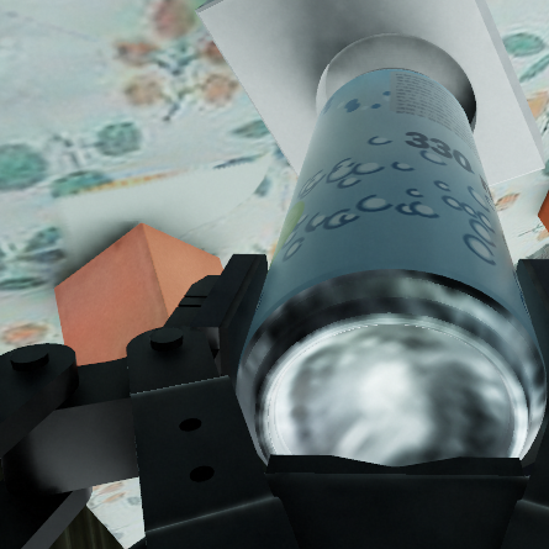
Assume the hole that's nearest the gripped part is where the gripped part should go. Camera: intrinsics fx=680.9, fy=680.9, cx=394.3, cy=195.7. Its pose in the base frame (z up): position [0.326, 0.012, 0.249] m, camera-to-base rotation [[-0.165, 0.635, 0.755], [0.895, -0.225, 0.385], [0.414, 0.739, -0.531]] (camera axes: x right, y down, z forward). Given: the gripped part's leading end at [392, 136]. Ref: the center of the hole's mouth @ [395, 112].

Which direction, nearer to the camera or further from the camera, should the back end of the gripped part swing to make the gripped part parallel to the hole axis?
Further

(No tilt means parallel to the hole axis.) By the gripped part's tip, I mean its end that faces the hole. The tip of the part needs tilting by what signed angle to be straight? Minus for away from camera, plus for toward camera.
+9°

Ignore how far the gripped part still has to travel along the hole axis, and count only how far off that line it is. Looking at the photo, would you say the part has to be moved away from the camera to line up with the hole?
No

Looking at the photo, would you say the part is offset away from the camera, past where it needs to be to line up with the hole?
Yes

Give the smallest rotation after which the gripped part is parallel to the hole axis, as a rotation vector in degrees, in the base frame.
[6, 6, 7]

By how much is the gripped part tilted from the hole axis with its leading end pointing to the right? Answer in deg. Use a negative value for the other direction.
-5

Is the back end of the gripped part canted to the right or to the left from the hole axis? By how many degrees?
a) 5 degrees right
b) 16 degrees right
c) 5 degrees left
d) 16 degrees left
a

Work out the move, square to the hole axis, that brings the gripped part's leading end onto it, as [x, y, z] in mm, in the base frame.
[-3.2, -0.6, -1.6]

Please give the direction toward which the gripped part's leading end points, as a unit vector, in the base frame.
[0.42, 0.44, -0.79]

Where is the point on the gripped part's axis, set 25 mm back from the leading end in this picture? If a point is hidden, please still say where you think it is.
[392, 161]

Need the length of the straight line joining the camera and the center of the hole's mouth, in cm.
26.0 cm

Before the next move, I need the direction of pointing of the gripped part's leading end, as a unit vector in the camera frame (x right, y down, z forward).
[0.00, -0.42, 0.91]

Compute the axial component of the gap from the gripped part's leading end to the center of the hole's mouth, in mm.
13

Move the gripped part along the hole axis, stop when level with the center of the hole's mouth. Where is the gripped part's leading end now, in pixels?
[397, 120]

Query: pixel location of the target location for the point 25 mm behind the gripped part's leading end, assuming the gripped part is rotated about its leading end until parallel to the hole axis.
[382, 170]

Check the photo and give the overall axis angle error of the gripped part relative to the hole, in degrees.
11
